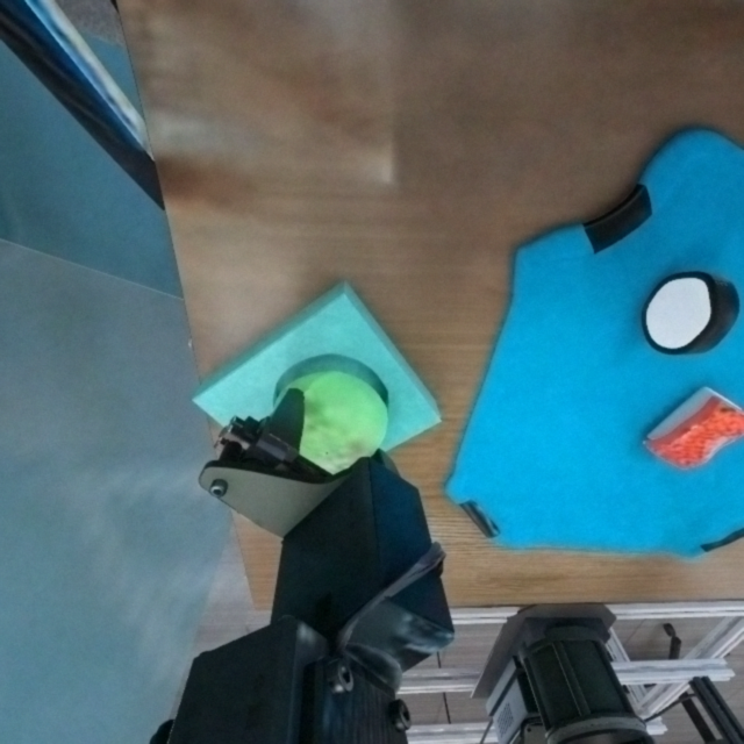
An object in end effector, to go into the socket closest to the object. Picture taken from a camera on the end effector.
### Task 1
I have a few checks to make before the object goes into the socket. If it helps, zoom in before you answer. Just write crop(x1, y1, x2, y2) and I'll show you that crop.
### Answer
crop(220, 290, 460, 530)
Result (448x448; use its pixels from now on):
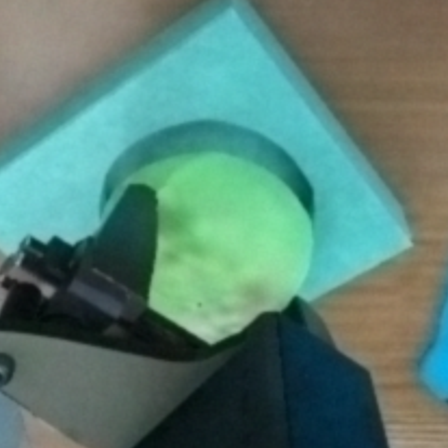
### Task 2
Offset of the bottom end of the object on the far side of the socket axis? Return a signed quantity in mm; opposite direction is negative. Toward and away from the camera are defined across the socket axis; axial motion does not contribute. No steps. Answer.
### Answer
3.6
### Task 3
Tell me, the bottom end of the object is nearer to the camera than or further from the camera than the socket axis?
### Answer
further
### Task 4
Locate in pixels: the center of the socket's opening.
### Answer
(206, 217)
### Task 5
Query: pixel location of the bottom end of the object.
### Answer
(205, 241)
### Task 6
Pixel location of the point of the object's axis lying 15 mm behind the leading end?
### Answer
(201, 273)
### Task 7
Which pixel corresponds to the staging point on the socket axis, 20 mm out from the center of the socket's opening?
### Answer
(202, 259)
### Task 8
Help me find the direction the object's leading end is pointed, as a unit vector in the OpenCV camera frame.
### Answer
[-0.02, -0.51, 0.86]
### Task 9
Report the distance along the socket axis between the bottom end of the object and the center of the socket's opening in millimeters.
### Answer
7.2 mm
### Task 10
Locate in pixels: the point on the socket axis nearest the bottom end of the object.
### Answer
(205, 231)
